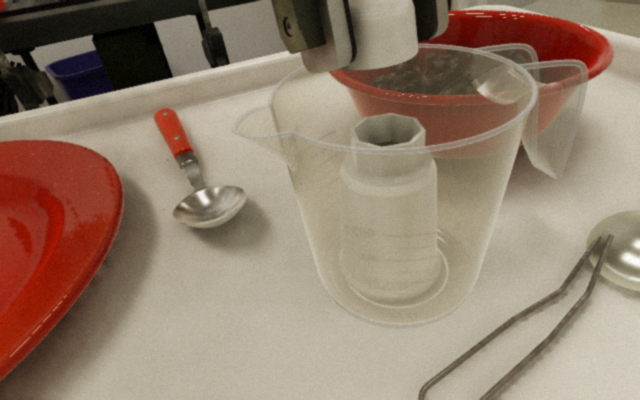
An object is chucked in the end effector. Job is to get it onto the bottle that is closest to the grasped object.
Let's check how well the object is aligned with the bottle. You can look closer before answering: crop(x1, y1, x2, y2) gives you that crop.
crop(230, 0, 460, 230)
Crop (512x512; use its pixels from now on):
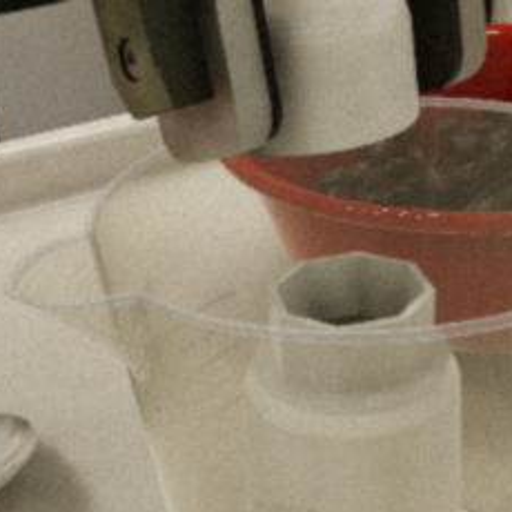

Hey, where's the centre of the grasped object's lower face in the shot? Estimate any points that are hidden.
[305, 116]

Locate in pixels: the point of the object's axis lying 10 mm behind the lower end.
[302, 43]

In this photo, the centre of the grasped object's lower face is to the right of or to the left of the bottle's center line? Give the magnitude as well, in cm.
0.58 cm left

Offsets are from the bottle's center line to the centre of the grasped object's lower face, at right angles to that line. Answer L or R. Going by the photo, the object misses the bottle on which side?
L

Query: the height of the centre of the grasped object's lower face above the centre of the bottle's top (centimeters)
2.63

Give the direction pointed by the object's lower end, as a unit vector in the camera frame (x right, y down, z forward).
[0.11, 0.80, 0.60]

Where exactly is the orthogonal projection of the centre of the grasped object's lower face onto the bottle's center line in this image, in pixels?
[346, 121]

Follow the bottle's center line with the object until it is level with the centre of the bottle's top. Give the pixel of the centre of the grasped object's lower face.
[312, 280]

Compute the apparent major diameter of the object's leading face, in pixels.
225

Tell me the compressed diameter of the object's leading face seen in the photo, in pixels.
70

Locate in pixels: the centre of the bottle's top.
[348, 288]

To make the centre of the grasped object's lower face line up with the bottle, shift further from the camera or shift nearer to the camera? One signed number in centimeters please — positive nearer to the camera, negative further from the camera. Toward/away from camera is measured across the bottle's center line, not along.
0.37

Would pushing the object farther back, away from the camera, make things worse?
Yes
